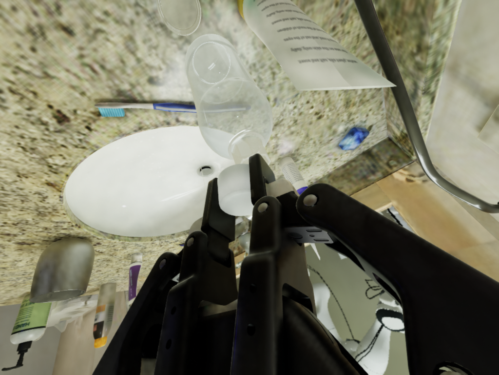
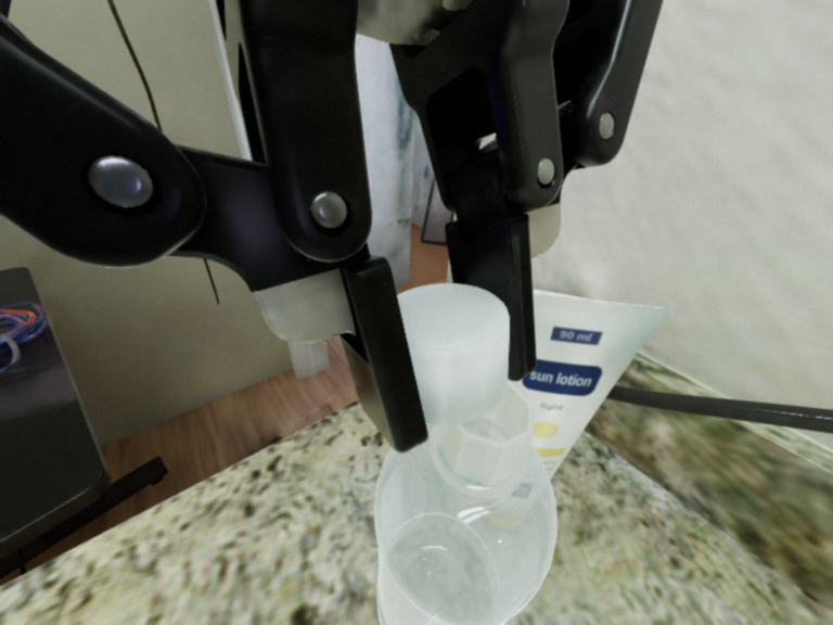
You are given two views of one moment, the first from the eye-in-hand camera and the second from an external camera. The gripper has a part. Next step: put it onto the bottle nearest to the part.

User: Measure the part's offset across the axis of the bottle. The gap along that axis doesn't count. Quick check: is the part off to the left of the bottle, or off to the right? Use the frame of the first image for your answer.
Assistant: It's off to the left.
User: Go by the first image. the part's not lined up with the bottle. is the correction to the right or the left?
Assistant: to the right
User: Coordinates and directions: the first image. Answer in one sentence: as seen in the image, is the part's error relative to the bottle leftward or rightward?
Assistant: Its error is leftward.
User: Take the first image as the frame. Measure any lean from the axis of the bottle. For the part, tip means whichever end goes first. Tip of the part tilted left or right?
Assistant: Right
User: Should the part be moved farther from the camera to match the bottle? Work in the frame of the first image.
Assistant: Yes
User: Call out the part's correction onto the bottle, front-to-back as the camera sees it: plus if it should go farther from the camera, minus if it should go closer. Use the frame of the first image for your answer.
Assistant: +3.2 mm
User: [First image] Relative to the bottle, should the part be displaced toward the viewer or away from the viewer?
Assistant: Away from the viewer
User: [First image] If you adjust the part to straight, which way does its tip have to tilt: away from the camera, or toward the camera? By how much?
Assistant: Toward the camera, 6.0 degrees
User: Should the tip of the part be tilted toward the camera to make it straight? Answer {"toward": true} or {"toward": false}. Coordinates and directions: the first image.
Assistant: {"toward": true}
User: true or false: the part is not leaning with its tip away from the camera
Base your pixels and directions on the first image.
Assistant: false
